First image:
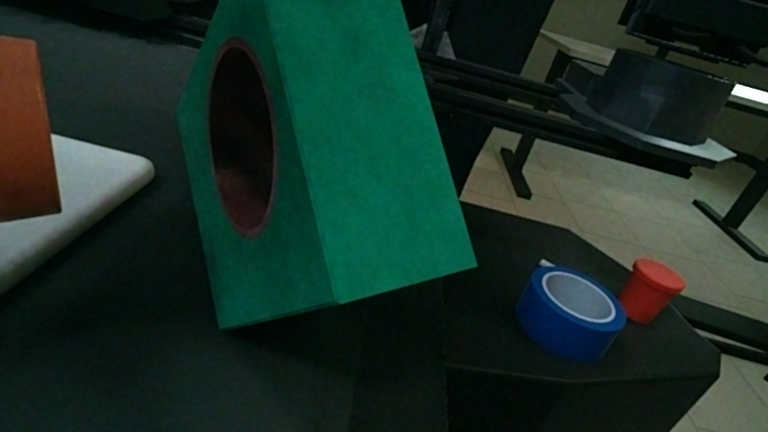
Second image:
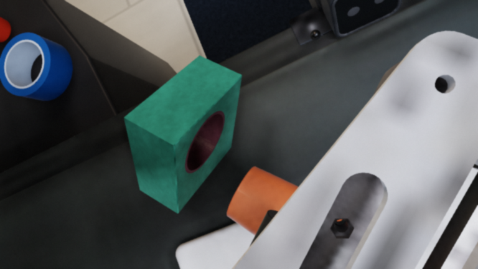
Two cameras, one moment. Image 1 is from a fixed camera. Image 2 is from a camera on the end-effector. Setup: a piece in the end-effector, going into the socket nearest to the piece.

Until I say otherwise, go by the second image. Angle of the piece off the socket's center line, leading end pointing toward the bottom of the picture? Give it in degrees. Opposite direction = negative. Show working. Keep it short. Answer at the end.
Leading end at x=241, y=190
20 mm back along its center line: x=270, y=207
If it were straight, that would be at x=270, y=207
The difference has a component of 0.3 px toward the bottom of the picture
At about 1.7 px/mm, that's 0.3 / 1.7 = 0.2 mm
Its tail end leans asin(0.2 / 20) = 1° that way, so its leading end points toward the top of the picture
=> -1

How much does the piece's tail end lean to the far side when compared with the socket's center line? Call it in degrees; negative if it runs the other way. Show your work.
If it were straight, the piece would be seen about 80° from end-on
It's seen about 81° from end-on
Its tail end leans 81 - 80 = 1° to the far side, so its leading end points to the near side
=> 1

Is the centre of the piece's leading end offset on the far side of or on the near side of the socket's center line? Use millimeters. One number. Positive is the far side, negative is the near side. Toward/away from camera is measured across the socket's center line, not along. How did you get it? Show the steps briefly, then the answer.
The second image: leading end at x=241, y=190, socket at x=206, y=142
The first image: leading end at x=50, y=130, socket at x=237, y=142
Let g be the gap along the axis, d the offset away from the second image's camera, and s the offset downward in the second image
s ≈ 15.5 mm
In the second image it looks 32.8 mm out along the axis: 0.94 g + 0.33 d - 0.01 s = 32.8
In the first image it looks -3.1 mm across the axis (down is positive): 0.82 d - 0.57 s = -3.1
Solving: g = 32.6 mm, d = 7.0 mm
=> 7.0

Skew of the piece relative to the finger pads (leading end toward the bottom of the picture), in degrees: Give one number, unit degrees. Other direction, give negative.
-1

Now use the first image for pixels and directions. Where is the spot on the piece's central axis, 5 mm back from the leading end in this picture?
x=18, y=130

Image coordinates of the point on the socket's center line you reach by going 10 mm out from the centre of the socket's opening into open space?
x=188, y=142

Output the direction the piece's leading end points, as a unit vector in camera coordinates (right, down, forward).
[0.81, -0.12, 0.58]

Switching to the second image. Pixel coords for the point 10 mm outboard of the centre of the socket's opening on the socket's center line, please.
x=219, y=149

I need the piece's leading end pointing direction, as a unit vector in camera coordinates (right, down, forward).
[-0.86, -0.45, 0.24]

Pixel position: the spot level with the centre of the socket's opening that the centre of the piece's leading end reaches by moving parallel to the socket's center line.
x=197, y=165

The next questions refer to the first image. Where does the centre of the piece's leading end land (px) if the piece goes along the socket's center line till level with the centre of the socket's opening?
x=213, y=129
